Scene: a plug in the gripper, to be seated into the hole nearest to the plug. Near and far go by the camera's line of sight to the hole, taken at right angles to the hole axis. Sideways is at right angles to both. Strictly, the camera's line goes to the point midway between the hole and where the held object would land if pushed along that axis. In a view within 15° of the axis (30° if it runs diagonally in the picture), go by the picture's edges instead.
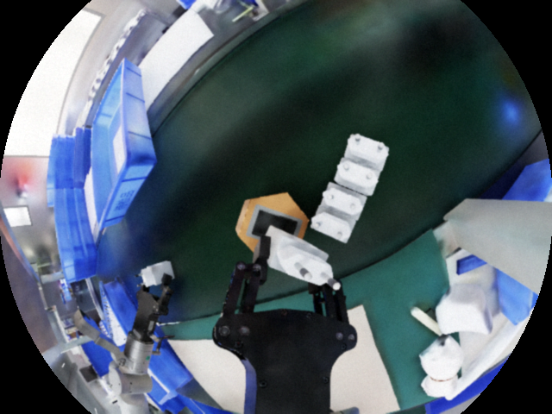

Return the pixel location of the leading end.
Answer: (282, 244)

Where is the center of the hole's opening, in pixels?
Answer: (275, 227)

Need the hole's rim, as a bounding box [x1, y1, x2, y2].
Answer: [251, 208, 298, 245]

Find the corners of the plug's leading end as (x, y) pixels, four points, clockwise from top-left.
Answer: (270, 224), (305, 240), (294, 262), (259, 247)

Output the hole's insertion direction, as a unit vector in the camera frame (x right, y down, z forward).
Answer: [-0.26, -0.01, 0.97]

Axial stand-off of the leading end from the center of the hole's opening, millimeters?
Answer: Can't tell exactly at this size: roughly 0 to 14 mm. A closer look would help.

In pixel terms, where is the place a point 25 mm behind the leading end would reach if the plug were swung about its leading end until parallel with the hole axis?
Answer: (292, 250)

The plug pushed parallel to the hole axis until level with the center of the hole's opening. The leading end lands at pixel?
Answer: (281, 243)

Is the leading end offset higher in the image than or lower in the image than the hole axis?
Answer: lower

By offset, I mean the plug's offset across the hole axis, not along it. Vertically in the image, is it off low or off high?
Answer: Low

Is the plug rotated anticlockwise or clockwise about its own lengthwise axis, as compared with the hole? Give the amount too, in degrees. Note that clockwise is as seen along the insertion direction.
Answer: clockwise, 7 degrees

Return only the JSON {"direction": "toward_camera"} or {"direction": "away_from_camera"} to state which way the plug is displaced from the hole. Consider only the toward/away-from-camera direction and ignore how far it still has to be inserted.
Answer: {"direction": "away_from_camera"}

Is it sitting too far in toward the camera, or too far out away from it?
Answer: Too far out away from it

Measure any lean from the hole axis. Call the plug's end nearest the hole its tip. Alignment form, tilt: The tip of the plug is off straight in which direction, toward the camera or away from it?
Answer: The tip is off straight by 2° away from the camera.

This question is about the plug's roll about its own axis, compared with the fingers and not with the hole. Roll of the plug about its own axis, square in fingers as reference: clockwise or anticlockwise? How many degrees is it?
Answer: clockwise, 9 degrees

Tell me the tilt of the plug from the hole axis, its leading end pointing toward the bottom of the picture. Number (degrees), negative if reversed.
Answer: -3

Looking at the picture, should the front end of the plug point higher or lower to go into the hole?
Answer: lower
